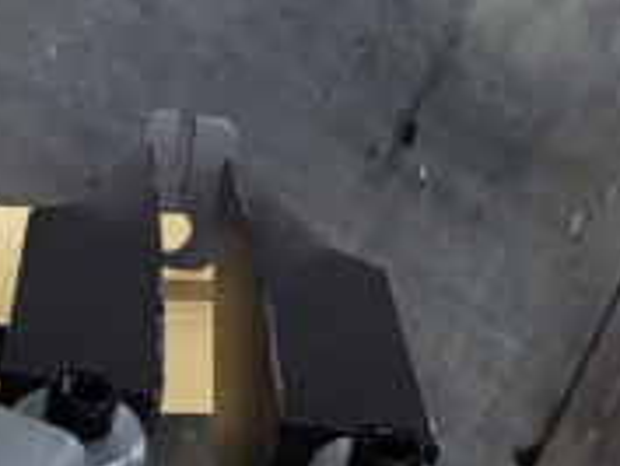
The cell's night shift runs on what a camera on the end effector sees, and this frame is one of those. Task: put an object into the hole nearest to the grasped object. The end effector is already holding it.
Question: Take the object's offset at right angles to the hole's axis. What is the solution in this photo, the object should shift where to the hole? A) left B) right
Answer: B
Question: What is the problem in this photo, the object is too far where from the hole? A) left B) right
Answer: A
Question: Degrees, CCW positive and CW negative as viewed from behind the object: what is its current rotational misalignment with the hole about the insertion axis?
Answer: -12°
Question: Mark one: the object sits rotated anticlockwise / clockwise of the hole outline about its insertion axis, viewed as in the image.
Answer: clockwise
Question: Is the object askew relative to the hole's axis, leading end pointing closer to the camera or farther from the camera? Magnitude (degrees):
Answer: 6 degrees closer
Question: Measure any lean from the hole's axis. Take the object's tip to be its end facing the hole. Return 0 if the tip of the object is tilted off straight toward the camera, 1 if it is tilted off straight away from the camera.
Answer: 0
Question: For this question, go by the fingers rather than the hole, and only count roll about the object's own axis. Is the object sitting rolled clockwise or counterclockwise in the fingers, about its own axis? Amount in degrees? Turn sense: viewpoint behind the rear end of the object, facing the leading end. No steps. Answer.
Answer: 0 degrees
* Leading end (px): (164, 266)
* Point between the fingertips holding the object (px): (182, 165)
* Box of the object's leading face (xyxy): [120, 256, 209, 275]
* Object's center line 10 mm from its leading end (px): (179, 188)
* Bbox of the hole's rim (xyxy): [104, 275, 234, 302]
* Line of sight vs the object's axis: 69 degrees
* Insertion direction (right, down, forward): [-0.14, 0.92, 0.36]
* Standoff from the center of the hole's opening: 0.30 cm
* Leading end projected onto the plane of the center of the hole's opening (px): (160, 288)
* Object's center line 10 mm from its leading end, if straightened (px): (178, 190)
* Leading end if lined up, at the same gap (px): (173, 266)
